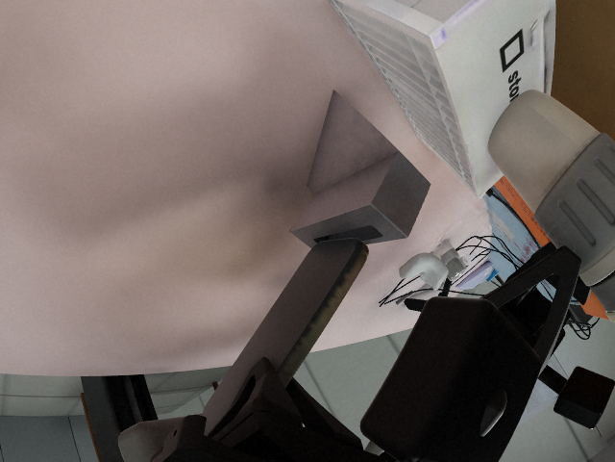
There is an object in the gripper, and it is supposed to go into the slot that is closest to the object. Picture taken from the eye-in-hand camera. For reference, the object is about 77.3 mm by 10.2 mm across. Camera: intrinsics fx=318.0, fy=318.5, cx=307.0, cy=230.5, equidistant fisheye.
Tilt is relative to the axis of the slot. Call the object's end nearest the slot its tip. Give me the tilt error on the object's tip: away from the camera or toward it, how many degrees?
Toward the camera, 5°
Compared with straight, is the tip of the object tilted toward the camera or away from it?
The tip is tilted 5° toward the camera.
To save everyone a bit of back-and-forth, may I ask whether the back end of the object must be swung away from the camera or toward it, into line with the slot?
Toward
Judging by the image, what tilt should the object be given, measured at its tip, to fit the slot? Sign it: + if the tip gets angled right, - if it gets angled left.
-2°
